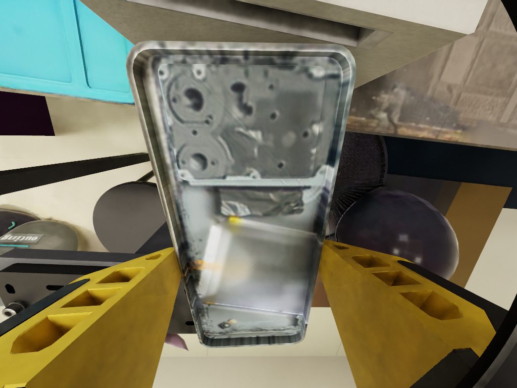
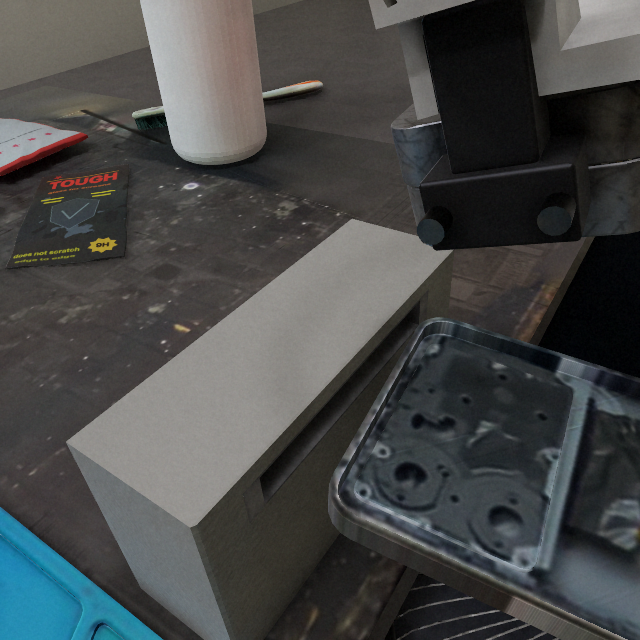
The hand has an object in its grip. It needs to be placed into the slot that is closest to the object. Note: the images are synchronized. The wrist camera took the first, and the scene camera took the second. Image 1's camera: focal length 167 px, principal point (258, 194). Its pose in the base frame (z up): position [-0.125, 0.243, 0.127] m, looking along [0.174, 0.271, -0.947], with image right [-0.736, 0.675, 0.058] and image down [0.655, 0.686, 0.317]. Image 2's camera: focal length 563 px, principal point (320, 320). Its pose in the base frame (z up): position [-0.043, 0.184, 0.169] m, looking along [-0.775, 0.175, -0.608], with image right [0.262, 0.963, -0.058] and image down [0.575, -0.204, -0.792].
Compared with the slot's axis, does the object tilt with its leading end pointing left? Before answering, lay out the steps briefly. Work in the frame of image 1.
Leading end at (244, 46)
50 mm back along its center line: (248, 186)
If it were straight, that would be at (232, 189)
The difference has a component of 16.3 px right
At about 2.28 px/mm, that's 16.3 / 2.28 = 7.1 mm
Its back end leans asin(7.1 / 50) = 8° that way, so its leading end points left
Final answer: yes
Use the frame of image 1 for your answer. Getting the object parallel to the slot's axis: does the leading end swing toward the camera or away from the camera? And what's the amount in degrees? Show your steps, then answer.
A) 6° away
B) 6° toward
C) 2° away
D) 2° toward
If it were straight, the object would be seen about 67° from end-on
It's seen about 73° from end-on
Its back end leans 73 - 67 = 6° away from the camera, so its leading end points toward the camera
Final answer: A
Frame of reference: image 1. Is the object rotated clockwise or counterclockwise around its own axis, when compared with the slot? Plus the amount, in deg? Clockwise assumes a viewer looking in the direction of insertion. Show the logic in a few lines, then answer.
Across its leading end, its midline runs from (139, 44) to (344, 48)
Matched to the slot, that would run from (139, 44) to (344, 48)
So it's rolled about 0°
Final answer: 0°
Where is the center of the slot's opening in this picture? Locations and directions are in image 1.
(248, 15)
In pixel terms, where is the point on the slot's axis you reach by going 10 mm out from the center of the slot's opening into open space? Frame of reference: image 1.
(245, 52)
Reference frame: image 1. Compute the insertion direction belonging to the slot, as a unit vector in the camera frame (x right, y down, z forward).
[0.13, -0.94, -0.31]
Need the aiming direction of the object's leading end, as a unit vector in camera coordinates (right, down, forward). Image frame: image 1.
[0.00, -0.91, -0.41]
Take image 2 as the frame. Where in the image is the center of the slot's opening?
(353, 387)
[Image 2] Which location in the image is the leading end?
(379, 399)
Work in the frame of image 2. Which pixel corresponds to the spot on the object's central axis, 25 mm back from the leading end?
(469, 433)
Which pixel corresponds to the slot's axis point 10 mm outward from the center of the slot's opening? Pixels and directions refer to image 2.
(385, 401)
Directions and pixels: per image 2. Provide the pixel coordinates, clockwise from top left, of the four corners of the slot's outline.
(420, 299), (418, 324), (264, 504), (259, 477)
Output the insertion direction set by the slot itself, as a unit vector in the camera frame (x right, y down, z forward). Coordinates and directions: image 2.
[-0.82, -0.31, 0.48]
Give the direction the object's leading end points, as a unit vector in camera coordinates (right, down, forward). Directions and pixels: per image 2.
[-0.89, -0.31, 0.33]
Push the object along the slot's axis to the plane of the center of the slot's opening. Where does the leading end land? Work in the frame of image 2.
(353, 387)
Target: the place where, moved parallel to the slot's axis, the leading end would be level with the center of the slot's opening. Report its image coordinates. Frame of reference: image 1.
(247, 14)
